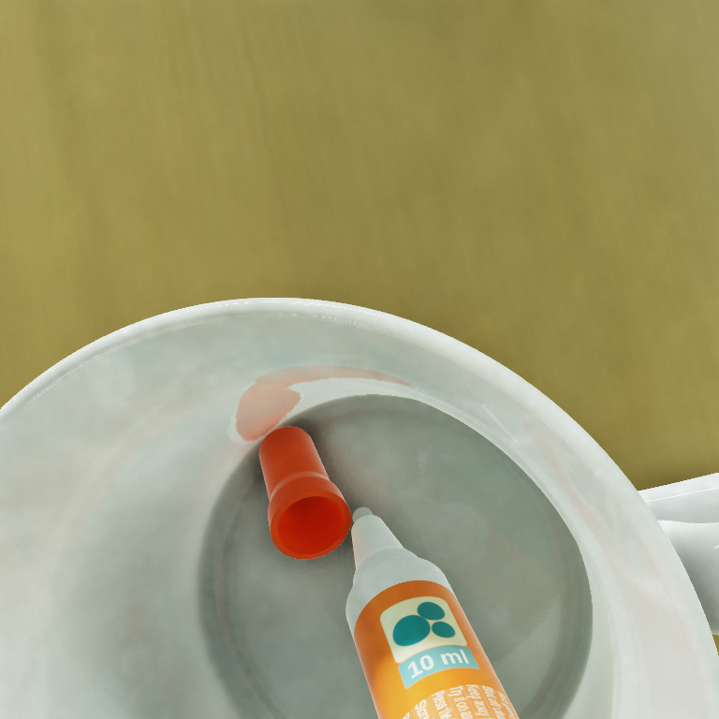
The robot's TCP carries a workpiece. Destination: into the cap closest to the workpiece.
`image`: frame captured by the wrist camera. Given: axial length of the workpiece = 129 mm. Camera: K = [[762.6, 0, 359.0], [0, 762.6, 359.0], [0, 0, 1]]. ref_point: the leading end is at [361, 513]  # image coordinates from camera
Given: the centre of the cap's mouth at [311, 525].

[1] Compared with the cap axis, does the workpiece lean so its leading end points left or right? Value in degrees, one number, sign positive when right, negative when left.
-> 1
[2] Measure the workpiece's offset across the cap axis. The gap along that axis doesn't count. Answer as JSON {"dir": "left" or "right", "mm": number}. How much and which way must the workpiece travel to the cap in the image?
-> {"dir": "left", "mm": 9}
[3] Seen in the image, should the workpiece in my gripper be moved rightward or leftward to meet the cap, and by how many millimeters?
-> Leftward, 9 mm
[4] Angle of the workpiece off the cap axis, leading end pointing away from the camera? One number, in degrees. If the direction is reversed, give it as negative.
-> 3
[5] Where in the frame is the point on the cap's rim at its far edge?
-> [321, 550]
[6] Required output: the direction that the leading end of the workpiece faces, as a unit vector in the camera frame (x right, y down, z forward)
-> [-0.23, -0.37, 0.90]
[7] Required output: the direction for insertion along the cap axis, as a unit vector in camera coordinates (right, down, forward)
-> [-0.26, -0.40, 0.88]
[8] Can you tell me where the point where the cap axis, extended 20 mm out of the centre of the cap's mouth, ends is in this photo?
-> [336, 598]
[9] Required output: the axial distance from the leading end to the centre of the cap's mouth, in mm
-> 2
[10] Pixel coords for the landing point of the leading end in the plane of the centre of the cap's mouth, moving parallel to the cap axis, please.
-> [358, 507]
